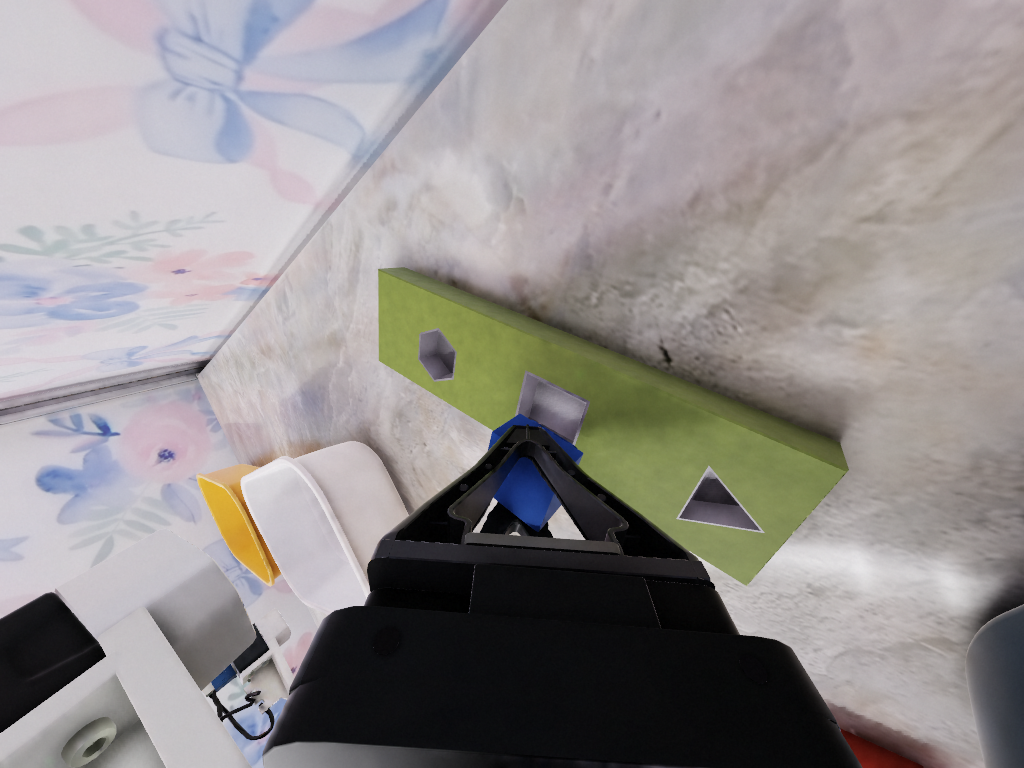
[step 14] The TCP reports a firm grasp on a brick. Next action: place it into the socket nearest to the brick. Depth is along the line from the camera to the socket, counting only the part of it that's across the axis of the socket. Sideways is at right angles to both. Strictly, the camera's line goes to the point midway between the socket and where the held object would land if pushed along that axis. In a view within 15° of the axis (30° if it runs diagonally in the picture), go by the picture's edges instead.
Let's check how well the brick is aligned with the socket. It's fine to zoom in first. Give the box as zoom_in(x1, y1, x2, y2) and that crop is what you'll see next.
zoom_in(470, 370, 670, 570)
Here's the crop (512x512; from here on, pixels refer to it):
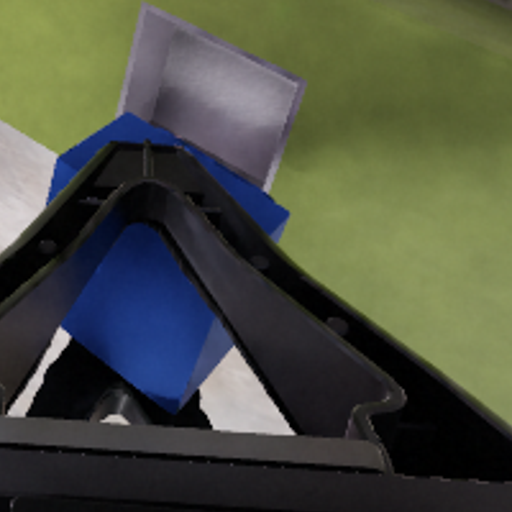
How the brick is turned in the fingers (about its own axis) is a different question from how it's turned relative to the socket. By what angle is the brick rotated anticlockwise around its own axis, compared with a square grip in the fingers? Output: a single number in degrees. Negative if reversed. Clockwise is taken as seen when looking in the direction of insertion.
-8
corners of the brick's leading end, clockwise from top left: (151, 119), (284, 201), (237, 313), (118, 230)
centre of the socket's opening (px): (198, 117)
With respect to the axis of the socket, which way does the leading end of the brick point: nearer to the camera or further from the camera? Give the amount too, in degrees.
nearer, 1 degree
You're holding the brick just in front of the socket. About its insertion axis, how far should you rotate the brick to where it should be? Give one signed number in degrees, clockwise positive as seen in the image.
-3°
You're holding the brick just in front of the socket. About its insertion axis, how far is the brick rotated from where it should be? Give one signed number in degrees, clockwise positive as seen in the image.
+3°
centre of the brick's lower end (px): (194, 217)
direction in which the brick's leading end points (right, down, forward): [0.59, -0.31, 0.75]
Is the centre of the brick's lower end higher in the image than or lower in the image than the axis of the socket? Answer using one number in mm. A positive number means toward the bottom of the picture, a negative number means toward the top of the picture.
13.4
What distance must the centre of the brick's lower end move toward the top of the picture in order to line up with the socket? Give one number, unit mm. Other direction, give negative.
13.4
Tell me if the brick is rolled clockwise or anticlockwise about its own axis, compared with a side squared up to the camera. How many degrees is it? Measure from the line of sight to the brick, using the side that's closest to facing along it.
anticlockwise, 21 degrees
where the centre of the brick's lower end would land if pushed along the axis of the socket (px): (241, 173)
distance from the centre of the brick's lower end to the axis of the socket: 13.4 mm
